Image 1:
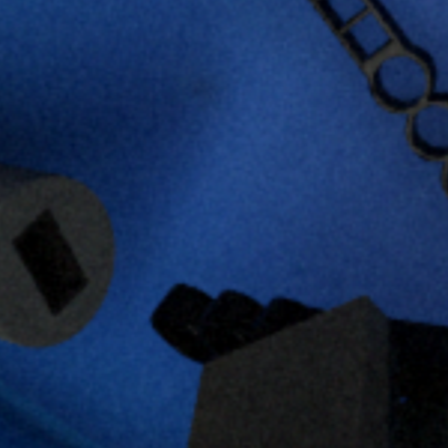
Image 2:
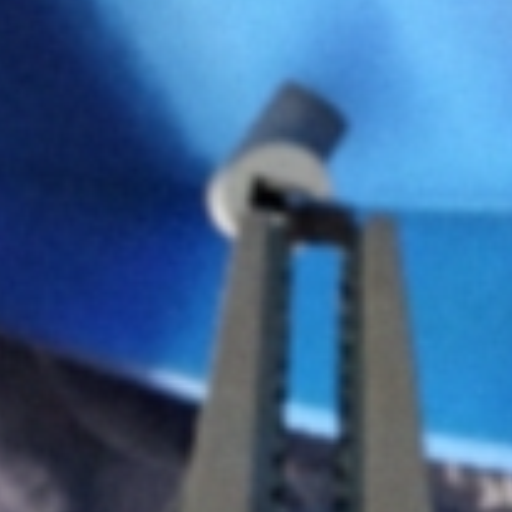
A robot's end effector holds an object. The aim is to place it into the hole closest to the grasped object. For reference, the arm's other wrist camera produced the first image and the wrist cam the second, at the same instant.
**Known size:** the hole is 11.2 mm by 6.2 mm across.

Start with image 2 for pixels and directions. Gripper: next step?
Tilt the object's back end 10° right, pivoting on its leading end. Twist it 9° clockwise, as seen from its back end. Move the object 4 mm left and 2 mm up in the image. Then push it straight in.
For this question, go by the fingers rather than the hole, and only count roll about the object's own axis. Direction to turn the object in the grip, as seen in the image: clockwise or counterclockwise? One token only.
counterclockwise
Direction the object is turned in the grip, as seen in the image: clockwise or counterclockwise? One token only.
clockwise
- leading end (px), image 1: x=169, y=320
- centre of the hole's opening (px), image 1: x=51, y=262
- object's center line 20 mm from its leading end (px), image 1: x=276, y=338
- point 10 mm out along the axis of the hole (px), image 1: x=103, y=276
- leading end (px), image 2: x=317, y=210
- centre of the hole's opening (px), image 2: x=279, y=198
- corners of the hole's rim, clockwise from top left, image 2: x=257, y=176, x=309, y=191, x=301, y=220, x=248, y=205
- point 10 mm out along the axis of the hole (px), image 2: x=286, y=199
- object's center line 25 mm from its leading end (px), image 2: x=317, y=214
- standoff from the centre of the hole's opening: 20 mm
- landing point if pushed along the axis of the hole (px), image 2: x=299, y=207
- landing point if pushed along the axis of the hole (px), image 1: x=62, y=291
